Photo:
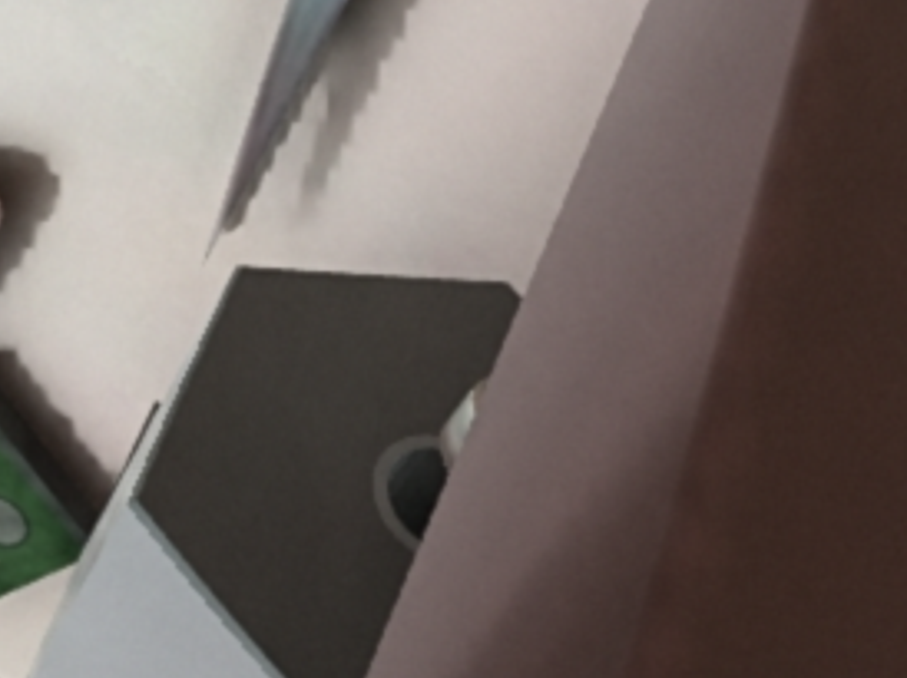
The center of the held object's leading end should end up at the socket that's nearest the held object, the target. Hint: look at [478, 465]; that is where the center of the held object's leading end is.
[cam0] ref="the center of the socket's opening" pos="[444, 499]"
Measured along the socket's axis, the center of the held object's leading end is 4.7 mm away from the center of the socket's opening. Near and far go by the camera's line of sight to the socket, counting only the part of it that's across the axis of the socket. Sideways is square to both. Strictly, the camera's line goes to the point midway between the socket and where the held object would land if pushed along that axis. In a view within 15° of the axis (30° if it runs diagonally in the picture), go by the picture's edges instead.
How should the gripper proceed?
Swing the held object's tail end 9.6 deg towards the camera, pivoting on its leading end. Then push it straight in.

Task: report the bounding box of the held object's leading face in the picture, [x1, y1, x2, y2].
[433, 425, 523, 506]

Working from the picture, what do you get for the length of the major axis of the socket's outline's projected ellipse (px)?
122

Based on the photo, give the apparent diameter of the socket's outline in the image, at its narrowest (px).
93

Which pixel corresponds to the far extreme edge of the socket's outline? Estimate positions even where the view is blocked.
[473, 464]

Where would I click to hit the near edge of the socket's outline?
[413, 536]

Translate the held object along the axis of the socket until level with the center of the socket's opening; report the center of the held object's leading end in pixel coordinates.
[448, 501]
